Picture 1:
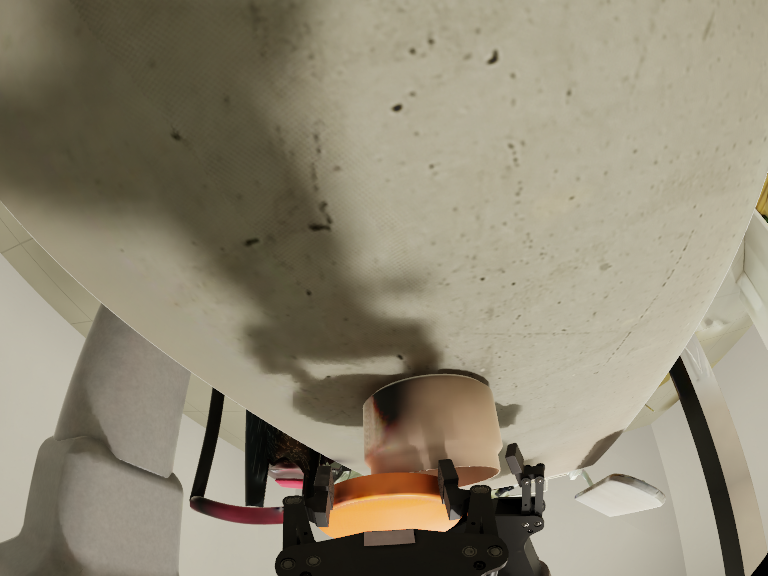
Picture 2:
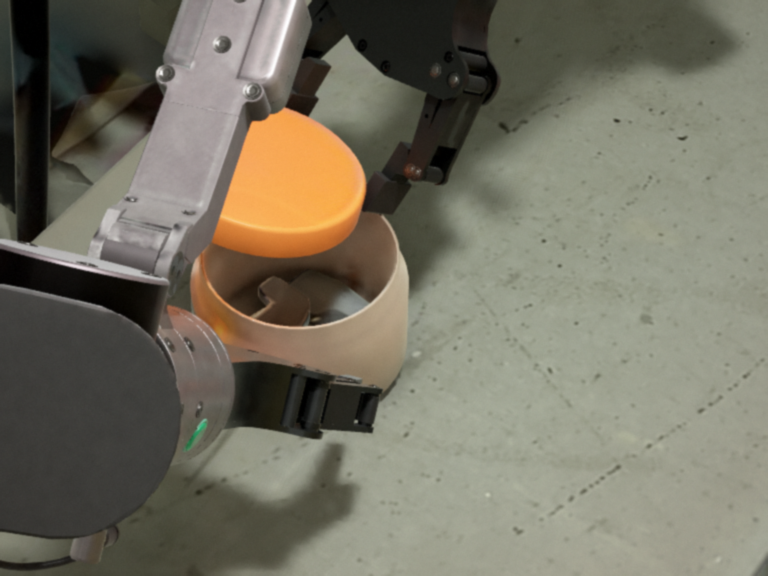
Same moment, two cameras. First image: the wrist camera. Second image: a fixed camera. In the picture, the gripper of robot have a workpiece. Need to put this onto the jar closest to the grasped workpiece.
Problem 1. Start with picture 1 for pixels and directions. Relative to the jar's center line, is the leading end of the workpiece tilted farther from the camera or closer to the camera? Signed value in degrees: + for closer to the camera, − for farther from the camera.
-16

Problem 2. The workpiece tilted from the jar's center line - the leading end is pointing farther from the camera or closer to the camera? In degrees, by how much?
16° farther

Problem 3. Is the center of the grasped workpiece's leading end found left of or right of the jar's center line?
Left

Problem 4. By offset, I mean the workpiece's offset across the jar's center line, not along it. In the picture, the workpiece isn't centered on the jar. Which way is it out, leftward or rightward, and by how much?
Leftward, 31.1 mm

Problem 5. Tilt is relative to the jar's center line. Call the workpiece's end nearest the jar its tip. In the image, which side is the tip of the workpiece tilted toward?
Left

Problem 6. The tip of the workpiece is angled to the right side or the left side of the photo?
It is angled to the left side.
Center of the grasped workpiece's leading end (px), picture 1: (388, 505)
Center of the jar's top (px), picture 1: (436, 481)
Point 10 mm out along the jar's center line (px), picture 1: (437, 496)
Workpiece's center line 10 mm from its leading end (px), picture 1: (389, 519)
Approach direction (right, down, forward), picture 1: [-0.05, -0.76, 0.64]
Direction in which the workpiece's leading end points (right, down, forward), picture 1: [-0.06, -0.55, 0.83]
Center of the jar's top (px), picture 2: (299, 254)
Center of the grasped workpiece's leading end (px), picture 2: (254, 188)
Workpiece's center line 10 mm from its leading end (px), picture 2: (259, 169)
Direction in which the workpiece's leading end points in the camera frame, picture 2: [-0.25, 0.76, 0.60]
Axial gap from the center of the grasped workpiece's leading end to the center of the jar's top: 13.7 mm
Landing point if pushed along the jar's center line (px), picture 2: (255, 211)
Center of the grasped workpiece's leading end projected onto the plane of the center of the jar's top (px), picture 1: (387, 484)
